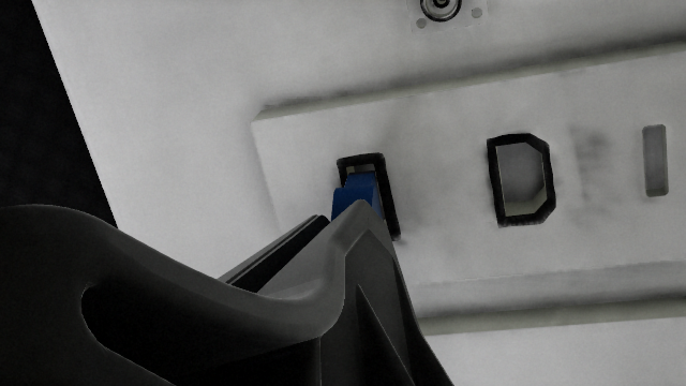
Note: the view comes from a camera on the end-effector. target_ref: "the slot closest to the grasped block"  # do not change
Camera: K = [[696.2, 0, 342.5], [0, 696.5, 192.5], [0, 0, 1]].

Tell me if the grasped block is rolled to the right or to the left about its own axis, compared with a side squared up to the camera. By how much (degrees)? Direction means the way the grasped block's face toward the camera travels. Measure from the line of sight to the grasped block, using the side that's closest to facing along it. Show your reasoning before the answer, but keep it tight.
Across its leading end, its midline runs from (355, 205) to (380, 203)
Square to the camera, that would run from (355, 201) to (380, 207)
So it's rolled about 23° to the left
So: 23° left
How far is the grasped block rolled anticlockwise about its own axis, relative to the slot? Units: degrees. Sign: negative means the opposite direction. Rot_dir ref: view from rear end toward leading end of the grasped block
-3
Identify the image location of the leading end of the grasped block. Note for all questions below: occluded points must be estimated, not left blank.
(367, 204)
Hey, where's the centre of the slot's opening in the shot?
(367, 201)
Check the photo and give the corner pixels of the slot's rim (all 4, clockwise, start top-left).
(344, 167), (373, 163), (389, 233), (361, 237)
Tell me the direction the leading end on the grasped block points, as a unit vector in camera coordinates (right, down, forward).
[0.16, -0.47, 0.87]
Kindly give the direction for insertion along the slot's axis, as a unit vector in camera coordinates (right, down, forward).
[0.18, -0.41, 0.89]
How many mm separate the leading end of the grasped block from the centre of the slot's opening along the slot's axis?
2.2 mm
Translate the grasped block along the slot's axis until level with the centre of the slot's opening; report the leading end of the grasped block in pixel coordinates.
(369, 200)
